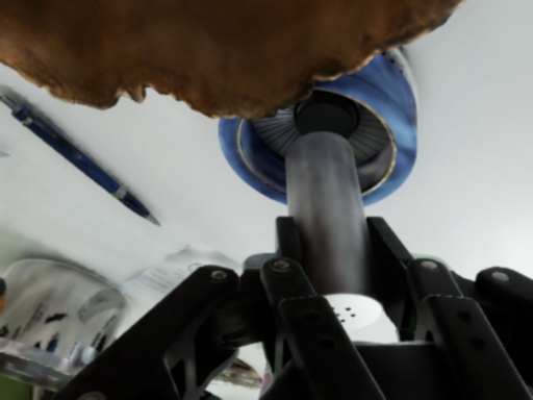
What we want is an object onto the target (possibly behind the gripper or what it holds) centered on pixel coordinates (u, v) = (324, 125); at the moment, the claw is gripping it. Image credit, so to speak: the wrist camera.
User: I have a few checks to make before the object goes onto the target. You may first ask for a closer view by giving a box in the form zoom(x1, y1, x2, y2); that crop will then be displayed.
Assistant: zoom(120, 70, 430, 380)
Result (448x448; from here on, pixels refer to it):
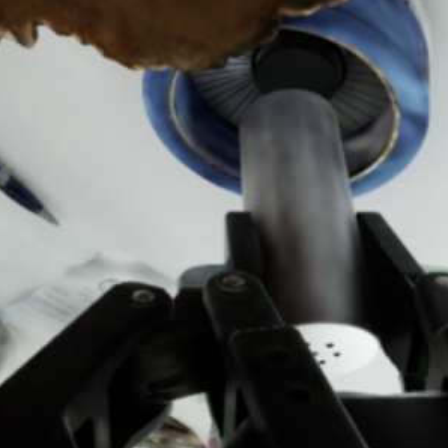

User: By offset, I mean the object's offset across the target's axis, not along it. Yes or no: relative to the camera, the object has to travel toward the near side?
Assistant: Yes

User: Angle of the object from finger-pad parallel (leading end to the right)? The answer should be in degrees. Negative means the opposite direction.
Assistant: 1

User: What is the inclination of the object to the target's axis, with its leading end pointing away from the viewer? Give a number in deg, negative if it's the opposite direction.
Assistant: 3

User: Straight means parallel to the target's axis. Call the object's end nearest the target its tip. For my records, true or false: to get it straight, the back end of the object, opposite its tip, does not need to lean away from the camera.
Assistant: False

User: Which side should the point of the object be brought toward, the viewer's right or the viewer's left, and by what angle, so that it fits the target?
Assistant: The viewer's right, 12°

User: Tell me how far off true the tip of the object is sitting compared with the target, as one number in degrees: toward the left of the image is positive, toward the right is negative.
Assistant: 12°

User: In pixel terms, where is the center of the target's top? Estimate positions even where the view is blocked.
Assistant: (295, 80)

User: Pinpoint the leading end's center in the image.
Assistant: (287, 126)

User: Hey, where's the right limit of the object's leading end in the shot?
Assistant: (335, 127)

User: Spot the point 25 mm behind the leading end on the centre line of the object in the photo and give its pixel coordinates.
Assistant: (294, 185)

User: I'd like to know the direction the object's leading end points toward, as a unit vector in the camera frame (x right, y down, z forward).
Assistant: [0.00, -0.76, 0.64]

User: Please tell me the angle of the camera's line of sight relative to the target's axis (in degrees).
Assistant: 42

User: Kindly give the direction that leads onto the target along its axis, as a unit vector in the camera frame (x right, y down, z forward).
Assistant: [0.21, -0.78, 0.59]

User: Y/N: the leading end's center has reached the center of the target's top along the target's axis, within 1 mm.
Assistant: no

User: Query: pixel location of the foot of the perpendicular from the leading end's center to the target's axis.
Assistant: (287, 122)

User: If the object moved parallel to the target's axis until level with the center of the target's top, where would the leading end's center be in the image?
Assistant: (295, 84)
